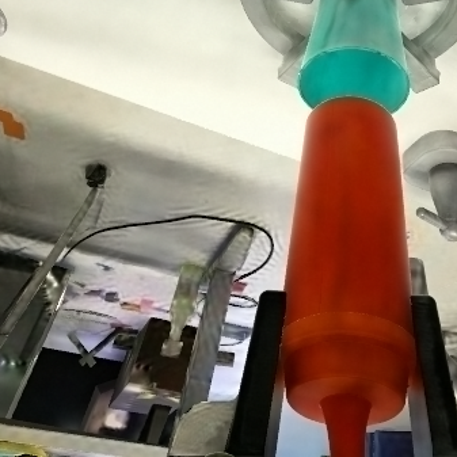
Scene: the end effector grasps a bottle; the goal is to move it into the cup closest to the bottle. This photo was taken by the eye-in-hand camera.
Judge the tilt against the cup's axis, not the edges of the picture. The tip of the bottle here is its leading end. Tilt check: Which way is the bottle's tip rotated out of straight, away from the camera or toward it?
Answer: The tip is rotated 7° away from the camera.
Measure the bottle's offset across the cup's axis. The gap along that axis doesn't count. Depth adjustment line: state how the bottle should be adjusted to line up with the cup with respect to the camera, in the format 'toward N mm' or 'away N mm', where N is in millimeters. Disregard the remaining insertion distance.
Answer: away 6.0 mm
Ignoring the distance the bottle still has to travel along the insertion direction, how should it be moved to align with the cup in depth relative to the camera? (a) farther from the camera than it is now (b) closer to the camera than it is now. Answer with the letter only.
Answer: a
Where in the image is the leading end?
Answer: (350, 128)
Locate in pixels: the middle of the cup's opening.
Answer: (353, 88)
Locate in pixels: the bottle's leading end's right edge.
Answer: (396, 131)
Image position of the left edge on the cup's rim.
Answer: (300, 85)
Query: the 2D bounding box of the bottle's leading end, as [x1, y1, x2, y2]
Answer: [305, 94, 396, 159]
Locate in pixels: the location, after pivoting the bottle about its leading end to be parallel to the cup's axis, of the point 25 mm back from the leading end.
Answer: (347, 185)
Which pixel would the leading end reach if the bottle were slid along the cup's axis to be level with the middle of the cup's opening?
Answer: (353, 78)
